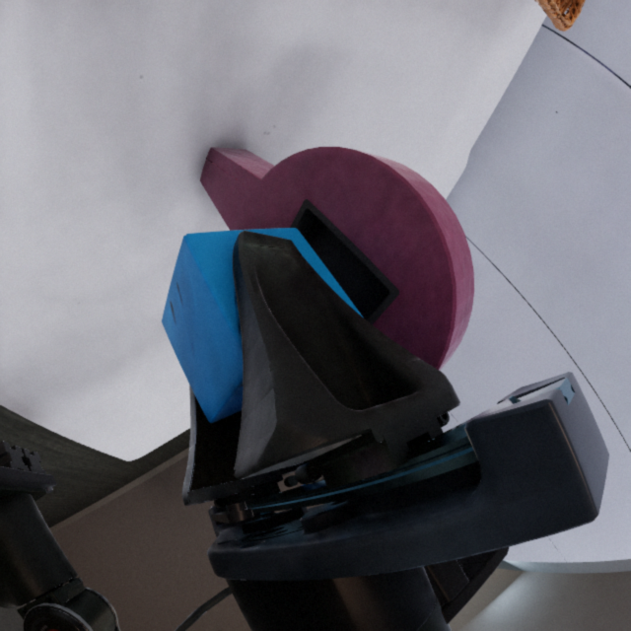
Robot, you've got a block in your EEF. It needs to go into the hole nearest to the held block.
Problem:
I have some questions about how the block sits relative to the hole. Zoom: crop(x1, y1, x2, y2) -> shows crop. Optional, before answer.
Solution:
crop(110, 160, 460, 510)
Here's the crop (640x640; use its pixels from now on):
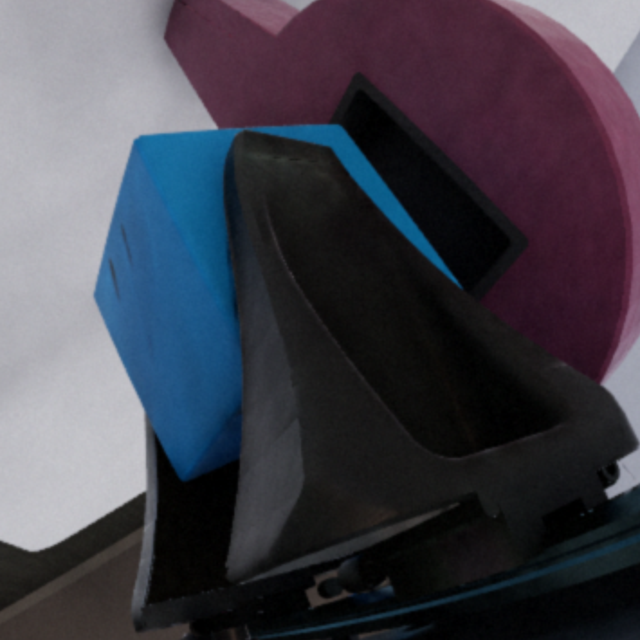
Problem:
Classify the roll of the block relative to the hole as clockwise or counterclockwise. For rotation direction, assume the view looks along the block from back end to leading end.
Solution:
Clockwise
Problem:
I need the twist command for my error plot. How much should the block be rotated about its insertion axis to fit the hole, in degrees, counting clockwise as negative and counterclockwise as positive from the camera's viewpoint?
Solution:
4.0°
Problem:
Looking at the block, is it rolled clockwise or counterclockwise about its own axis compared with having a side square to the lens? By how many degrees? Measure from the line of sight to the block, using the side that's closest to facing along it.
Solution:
27.1° counterclockwise
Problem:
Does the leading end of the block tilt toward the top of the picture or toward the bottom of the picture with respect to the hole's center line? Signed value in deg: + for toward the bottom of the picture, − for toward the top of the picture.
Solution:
4.0
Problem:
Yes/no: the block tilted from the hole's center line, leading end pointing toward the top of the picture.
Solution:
No
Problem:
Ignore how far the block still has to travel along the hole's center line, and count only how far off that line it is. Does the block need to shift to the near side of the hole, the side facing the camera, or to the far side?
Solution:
near
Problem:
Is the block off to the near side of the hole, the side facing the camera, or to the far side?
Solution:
far
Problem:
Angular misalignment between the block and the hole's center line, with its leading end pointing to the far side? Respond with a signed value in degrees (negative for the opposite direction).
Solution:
-1.4
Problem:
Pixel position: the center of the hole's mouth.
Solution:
(377, 238)
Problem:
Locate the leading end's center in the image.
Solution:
(347, 272)
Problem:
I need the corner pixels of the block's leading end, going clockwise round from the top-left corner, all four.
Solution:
(341, 121), (471, 295), (353, 407), (260, 256)
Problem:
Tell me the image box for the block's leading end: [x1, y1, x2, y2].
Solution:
[260, 121, 471, 407]
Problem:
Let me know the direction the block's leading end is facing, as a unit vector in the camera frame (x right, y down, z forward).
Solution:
[0.69, -0.21, 0.69]
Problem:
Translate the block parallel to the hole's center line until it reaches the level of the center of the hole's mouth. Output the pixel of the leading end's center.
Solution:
(378, 261)
